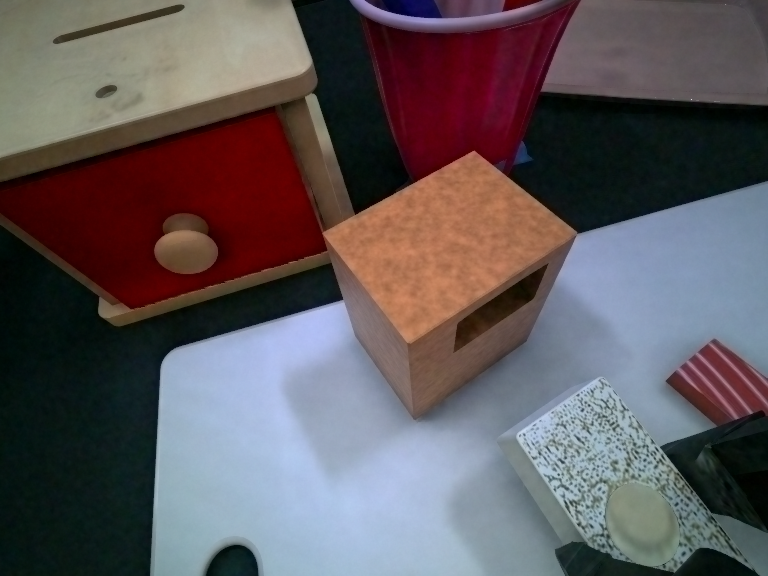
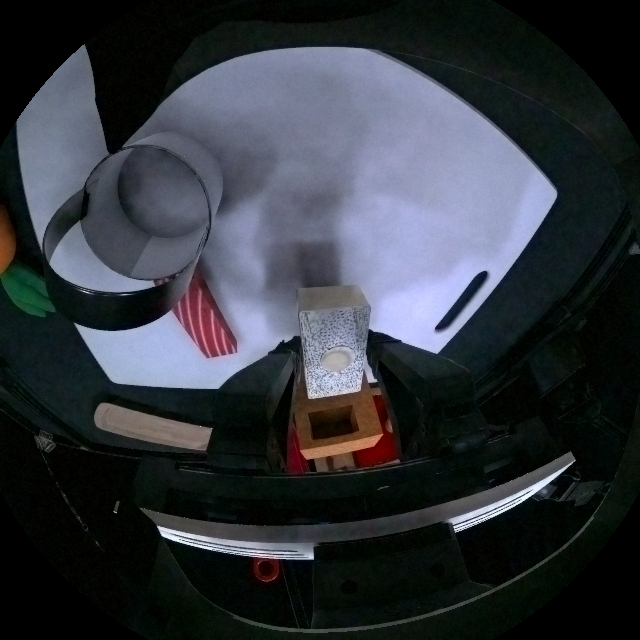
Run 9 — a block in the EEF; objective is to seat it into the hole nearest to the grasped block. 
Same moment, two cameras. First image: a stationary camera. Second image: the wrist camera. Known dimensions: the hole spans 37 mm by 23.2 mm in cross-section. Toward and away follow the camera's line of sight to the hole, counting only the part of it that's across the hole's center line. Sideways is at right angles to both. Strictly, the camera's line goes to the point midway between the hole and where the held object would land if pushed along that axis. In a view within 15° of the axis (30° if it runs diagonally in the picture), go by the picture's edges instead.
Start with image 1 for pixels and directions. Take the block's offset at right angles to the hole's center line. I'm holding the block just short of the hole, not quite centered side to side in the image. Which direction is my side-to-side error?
Leftward.

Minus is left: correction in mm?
10.9 mm

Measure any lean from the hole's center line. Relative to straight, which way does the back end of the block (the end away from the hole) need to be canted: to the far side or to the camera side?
Camera side

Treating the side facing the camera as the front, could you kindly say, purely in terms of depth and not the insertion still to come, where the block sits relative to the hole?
Behind it

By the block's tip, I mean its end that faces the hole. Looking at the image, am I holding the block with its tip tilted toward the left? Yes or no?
No

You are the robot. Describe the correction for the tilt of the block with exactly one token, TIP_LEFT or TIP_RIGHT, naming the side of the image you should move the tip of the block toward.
TIP_LEFT

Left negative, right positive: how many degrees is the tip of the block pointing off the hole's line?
7°
